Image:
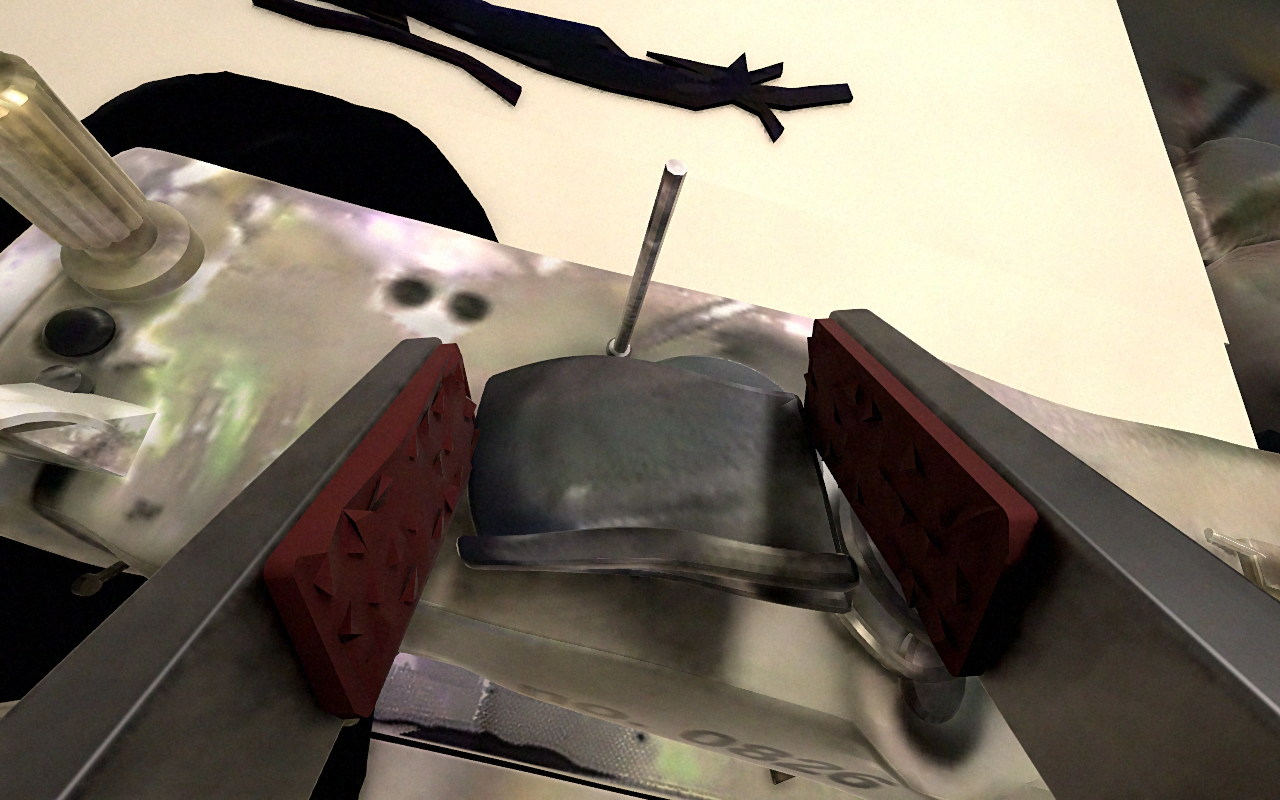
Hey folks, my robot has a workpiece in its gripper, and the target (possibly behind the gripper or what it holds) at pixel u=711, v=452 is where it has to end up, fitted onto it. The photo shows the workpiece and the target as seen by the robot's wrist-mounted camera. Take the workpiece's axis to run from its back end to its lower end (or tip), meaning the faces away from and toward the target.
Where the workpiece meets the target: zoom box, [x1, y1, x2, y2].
[260, 160, 900, 800]
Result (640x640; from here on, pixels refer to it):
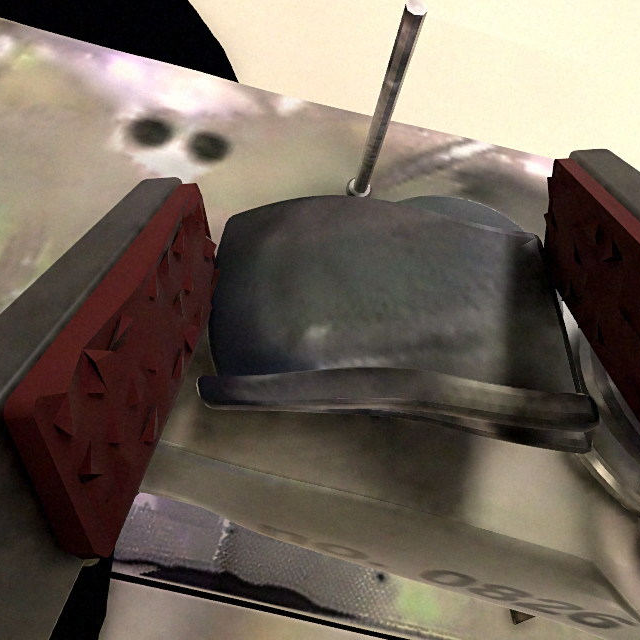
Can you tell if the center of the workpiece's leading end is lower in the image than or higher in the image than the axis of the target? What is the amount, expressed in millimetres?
7.4 mm lower
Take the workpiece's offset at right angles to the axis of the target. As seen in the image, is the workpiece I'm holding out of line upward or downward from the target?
downward
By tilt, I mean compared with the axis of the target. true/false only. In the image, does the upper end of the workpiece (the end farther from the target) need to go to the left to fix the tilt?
false
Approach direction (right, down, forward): [-0.17, 0.41, 0.90]
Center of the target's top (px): [451, 292]
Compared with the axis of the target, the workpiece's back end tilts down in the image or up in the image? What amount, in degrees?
5 degrees up
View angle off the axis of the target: 26 degrees
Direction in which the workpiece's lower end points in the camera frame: [0.03, 0.49, 0.87]
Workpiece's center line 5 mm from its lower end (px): [390, 290]
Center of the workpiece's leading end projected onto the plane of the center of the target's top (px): [373, 331]
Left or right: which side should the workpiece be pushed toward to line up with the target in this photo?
right
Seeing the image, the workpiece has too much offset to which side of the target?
The left
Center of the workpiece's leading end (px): [390, 305]
